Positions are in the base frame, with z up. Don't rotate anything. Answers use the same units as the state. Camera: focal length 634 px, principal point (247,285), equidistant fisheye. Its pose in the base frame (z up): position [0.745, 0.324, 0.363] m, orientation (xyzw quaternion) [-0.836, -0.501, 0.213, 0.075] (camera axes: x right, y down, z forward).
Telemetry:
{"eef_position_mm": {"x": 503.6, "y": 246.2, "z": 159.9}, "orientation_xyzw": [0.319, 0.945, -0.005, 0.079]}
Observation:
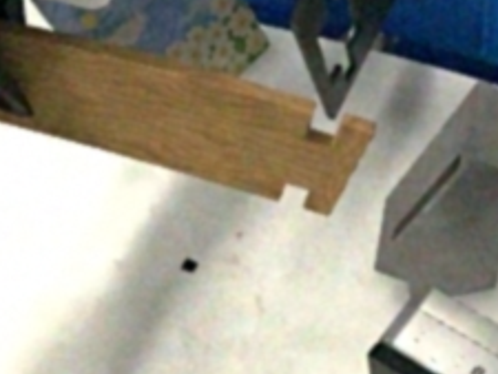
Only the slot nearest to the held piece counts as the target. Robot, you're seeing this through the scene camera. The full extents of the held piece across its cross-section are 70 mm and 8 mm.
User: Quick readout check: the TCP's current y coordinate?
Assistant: 246.2 mm
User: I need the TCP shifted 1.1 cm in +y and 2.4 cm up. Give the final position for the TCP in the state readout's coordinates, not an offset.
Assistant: {"x": 503.6, "y": 257.2, "z": 183.9}
